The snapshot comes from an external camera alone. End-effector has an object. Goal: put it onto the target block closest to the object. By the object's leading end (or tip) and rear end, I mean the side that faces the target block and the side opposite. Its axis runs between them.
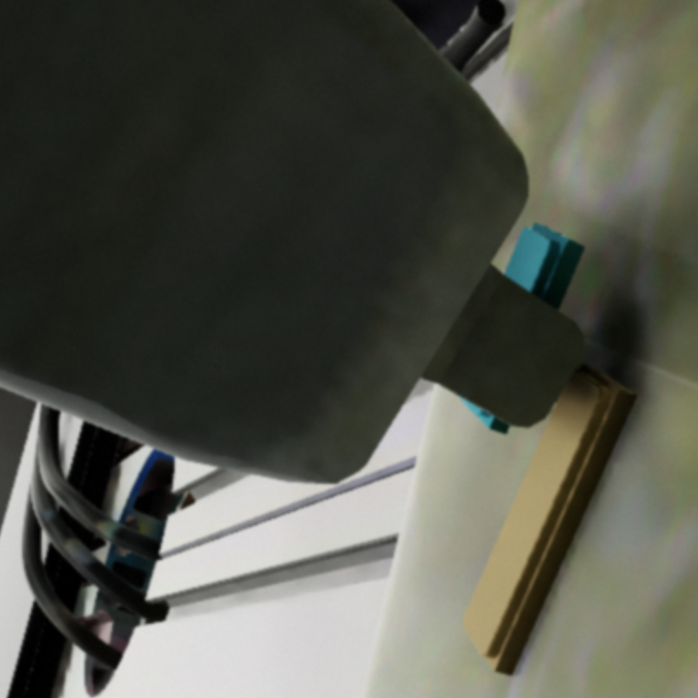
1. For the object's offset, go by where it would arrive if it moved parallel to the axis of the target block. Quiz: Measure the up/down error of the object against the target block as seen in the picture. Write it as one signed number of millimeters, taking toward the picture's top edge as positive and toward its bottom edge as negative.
+27 mm

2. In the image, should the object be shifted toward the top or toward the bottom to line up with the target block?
Toward the bottom

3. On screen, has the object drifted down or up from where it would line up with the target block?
Up

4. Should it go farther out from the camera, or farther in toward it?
Farther in toward the camera, 14 mm.

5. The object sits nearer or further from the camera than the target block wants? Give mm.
Further, 14 mm.

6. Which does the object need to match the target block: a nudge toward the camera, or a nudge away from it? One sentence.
It needs a nudge toward the camera.
